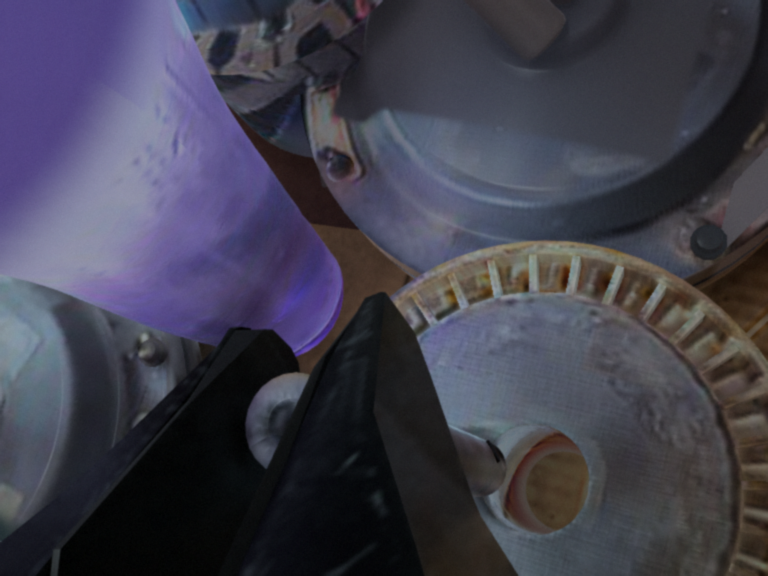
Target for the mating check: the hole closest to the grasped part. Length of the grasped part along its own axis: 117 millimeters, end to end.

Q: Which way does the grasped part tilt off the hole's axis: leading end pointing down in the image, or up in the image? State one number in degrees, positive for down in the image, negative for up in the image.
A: -1
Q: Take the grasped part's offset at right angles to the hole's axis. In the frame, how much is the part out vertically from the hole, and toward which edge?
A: 2 mm, toward the top edge
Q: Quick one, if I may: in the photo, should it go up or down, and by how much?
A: Down, 2 mm
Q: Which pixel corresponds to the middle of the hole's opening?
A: (533, 478)
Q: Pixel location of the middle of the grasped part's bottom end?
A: (478, 468)
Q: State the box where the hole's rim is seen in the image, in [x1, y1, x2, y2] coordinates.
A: [479, 423, 589, 534]
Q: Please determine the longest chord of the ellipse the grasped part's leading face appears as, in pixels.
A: 58 px
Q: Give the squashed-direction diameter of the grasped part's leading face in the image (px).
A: 55 px
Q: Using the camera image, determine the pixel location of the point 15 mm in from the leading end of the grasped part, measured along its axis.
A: (466, 465)
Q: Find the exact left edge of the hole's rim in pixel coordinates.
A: (479, 479)
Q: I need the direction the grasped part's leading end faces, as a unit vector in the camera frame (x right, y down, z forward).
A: [0.29, 0.25, 0.92]
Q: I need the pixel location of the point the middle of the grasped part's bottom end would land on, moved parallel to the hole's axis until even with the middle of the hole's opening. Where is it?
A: (485, 470)
